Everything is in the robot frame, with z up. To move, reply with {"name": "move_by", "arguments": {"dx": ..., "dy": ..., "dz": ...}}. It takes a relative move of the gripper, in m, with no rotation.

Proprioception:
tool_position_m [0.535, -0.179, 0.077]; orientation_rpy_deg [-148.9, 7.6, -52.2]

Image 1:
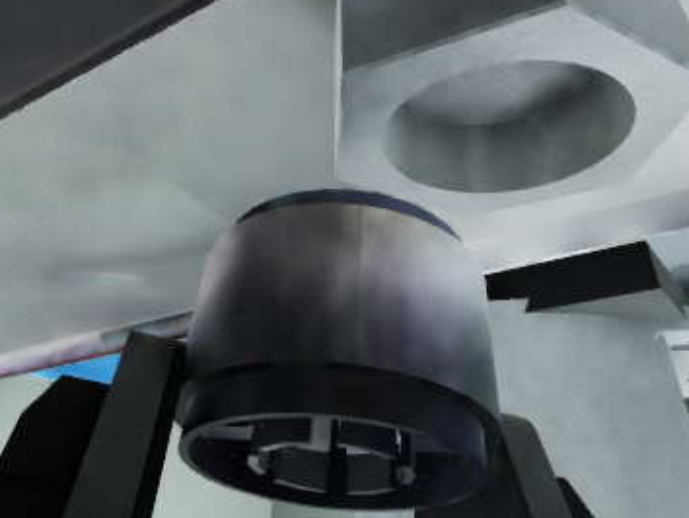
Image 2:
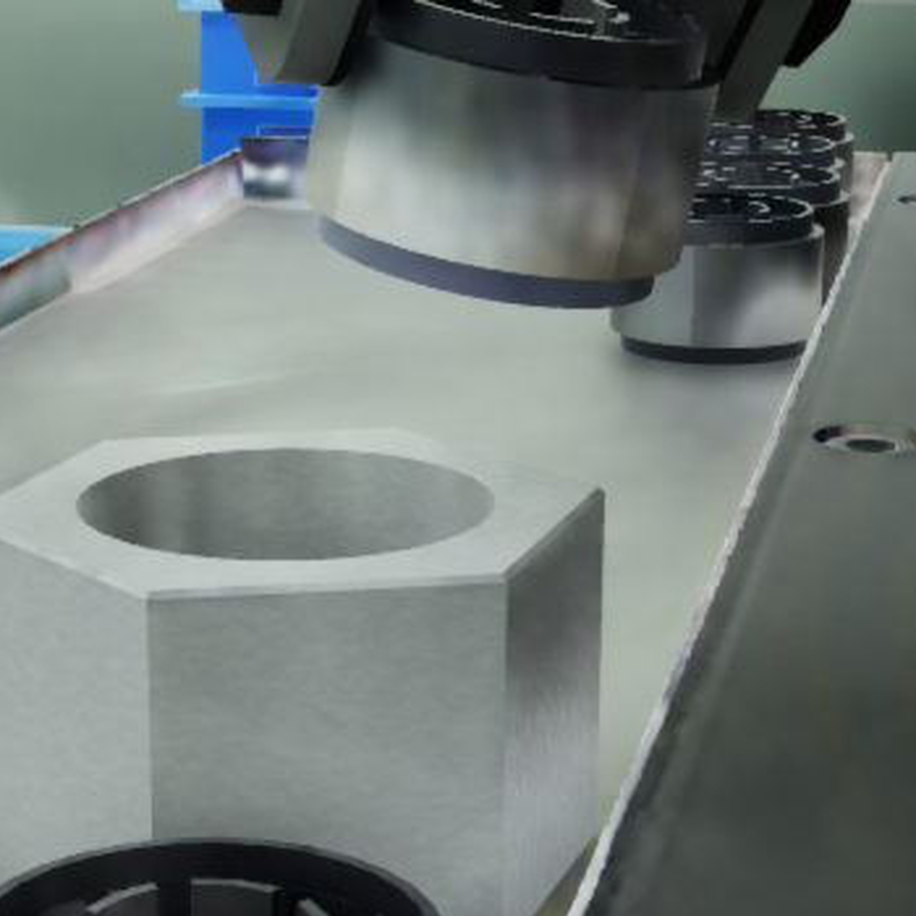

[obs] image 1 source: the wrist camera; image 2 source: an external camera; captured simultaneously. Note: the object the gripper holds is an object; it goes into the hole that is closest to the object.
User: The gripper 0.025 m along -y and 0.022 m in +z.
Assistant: {"name": "move_by", "arguments": {"dx": 0.000, "dy": -0.025, "dz": 0.022}}
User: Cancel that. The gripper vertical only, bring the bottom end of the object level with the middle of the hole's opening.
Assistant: {"name": "move_by", "arguments": {"dx": 0.000, "dy": 0.000, "dz": -0.019}}
